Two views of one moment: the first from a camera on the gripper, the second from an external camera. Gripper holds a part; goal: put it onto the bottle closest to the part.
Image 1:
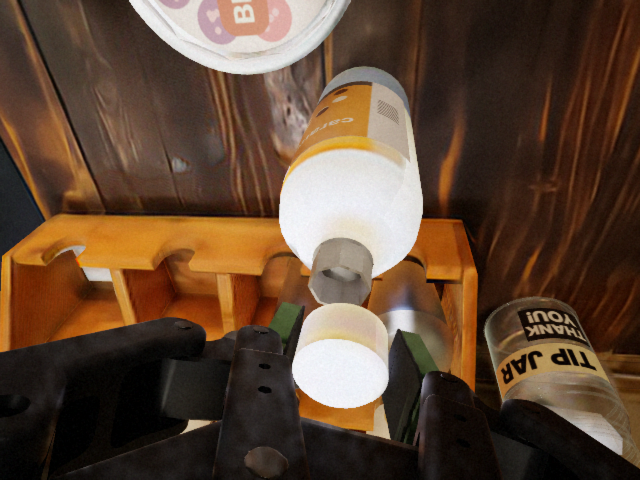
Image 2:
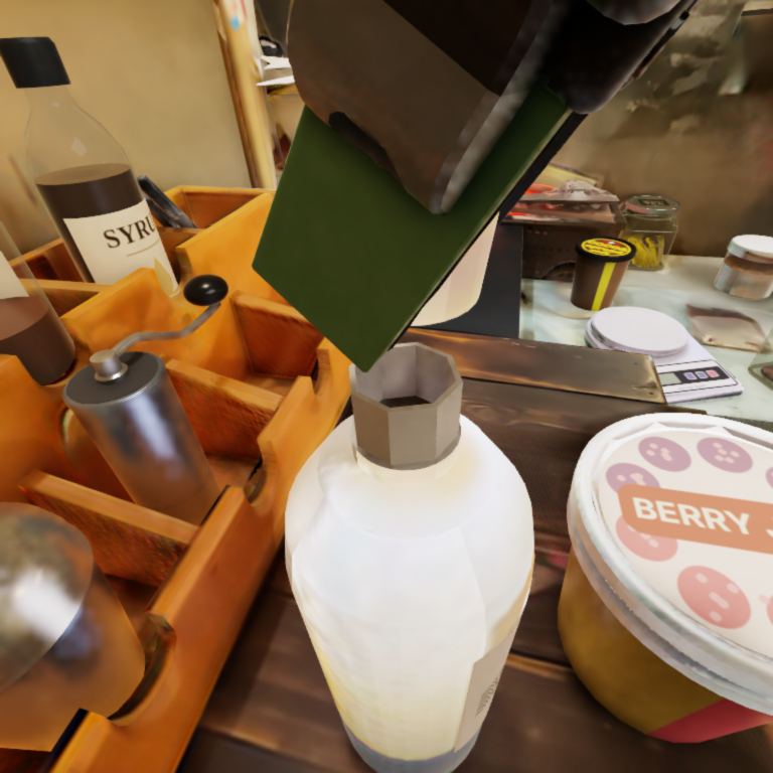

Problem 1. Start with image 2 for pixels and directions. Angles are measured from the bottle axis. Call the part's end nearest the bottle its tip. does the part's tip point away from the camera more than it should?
yes
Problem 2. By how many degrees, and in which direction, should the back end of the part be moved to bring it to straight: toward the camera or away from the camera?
2°, away from the camera
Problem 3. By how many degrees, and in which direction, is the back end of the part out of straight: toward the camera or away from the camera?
2°, toward the camera
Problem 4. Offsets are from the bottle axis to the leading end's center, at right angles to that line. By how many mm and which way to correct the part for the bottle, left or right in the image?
2 mm right
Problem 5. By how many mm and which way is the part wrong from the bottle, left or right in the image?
2 mm left
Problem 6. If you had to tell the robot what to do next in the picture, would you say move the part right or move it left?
I'd say move it right.
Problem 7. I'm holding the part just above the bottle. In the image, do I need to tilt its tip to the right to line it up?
Yes
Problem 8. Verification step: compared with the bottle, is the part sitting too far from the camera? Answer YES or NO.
NO
